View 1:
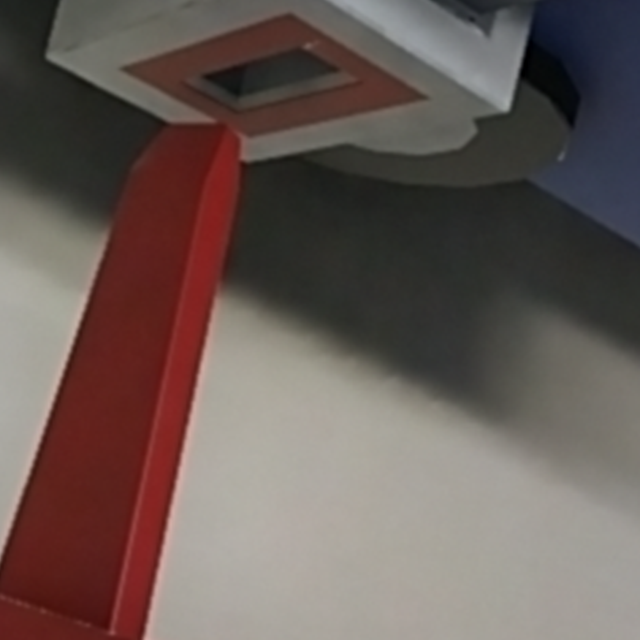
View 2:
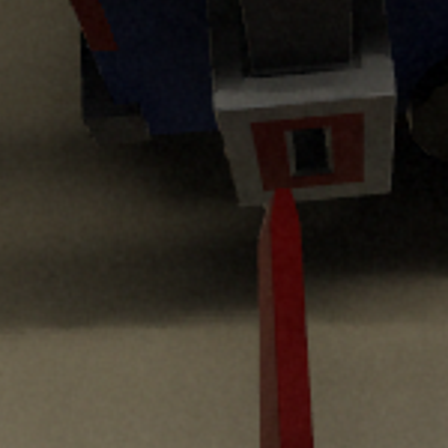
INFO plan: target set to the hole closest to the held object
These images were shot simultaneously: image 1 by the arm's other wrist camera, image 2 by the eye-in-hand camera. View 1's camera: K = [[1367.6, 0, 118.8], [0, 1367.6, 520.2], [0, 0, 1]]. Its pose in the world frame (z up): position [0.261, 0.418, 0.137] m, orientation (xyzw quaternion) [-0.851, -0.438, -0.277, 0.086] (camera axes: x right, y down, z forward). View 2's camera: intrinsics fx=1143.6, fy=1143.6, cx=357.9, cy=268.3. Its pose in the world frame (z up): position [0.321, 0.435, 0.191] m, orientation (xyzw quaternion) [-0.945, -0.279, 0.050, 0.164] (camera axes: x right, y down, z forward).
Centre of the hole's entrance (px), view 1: (268,81)
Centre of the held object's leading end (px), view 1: (203,128)
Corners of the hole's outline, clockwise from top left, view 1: (190,80), (303,51), (352,81), (237,107)
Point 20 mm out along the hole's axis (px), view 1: (198,334)
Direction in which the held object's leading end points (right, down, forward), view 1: [0.31, -0.95, 0.08]
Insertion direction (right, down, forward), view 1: [0.27, -0.96, 0.05]
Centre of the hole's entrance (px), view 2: (310,153)
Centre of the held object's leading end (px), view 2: (278,195)
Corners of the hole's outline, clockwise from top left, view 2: (288,132), (328,128), (329,172), (293,175)
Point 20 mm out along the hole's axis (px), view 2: (323,297)
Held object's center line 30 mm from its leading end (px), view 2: (282,425)
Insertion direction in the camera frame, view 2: [-0.10, -0.94, 0.32]
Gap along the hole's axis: 6 mm
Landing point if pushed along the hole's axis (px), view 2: (275,155)
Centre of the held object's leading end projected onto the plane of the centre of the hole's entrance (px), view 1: (224,54)

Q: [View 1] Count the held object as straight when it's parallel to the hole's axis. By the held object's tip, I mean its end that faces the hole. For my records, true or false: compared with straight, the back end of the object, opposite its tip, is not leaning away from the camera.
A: True

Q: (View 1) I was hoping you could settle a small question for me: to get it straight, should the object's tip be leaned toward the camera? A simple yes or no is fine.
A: Yes

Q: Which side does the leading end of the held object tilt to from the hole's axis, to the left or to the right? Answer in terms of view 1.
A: Right

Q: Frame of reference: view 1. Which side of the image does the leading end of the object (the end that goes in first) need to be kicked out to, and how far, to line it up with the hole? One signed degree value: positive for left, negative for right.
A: 3°

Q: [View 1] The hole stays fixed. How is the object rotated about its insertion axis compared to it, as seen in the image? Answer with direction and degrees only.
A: clockwise 16 degrees

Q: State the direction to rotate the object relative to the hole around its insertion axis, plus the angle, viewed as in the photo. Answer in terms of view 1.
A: counterclockwise, 16°

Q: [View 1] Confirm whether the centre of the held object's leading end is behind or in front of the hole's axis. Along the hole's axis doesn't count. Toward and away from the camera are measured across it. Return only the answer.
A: In front

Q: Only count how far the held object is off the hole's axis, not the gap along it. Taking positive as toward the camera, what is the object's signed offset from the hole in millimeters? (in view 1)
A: +3 mm

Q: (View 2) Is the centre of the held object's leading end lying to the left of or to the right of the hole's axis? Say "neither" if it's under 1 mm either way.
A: Left
